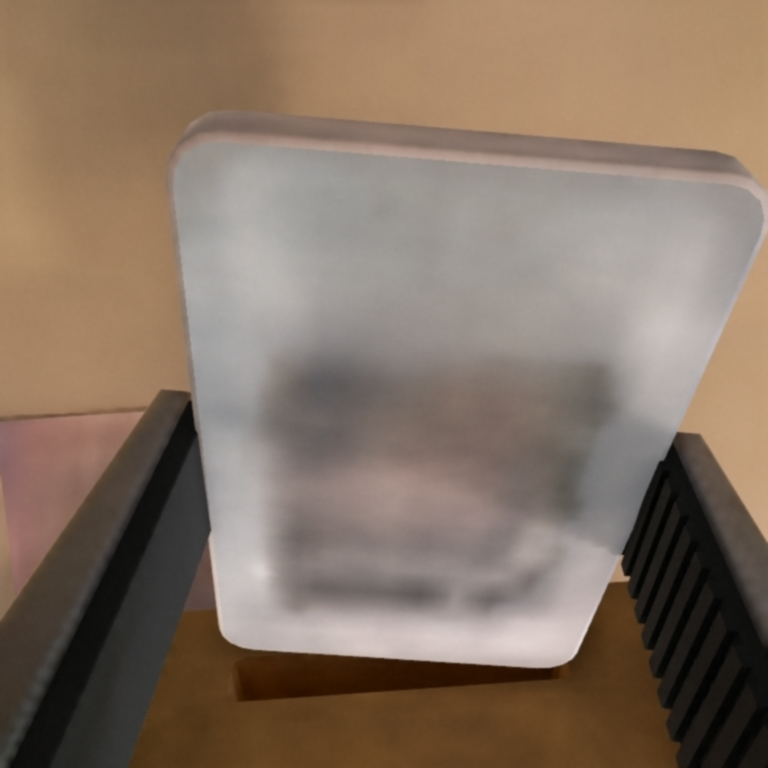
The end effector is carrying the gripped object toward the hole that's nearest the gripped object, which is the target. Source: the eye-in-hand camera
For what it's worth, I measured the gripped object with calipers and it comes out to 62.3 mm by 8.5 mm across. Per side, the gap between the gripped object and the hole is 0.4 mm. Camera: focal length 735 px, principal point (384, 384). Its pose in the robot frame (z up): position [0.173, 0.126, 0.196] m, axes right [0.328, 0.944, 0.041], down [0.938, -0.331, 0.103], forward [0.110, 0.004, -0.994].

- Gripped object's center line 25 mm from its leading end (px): (410, 555)

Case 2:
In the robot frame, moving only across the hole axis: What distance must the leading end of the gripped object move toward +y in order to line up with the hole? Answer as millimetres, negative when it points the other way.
0.2
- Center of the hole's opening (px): (398, 668)
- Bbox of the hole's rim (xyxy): [226, 635, 572, 702]
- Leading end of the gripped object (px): (396, 640)

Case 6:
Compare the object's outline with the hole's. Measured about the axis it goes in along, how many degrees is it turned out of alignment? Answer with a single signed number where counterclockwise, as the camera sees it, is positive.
-5 degrees
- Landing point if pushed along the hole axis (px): (397, 668)
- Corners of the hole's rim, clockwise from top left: (232, 658), (559, 635), (572, 677), (226, 702)

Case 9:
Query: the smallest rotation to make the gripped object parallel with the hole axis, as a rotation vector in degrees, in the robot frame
[1, -7, 5]
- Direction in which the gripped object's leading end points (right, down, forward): [-0.08, 0.77, 0.63]

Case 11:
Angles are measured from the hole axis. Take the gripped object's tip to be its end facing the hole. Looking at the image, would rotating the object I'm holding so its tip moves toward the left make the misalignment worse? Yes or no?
Yes

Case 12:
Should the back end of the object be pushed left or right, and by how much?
Left, 6°

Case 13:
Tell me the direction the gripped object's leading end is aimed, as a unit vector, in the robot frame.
[0.77, -0.32, -0.56]
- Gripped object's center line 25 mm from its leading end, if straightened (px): (392, 541)
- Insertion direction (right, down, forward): [0.03, 0.84, 0.54]

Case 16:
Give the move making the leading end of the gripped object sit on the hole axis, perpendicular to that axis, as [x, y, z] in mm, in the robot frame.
[0.0, 0.2, 0.0]

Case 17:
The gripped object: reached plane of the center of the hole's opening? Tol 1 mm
No
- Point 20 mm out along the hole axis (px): (396, 595)

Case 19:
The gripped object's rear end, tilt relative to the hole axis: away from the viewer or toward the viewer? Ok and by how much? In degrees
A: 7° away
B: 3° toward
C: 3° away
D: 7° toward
D

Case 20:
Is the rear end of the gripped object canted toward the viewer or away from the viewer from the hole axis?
Toward
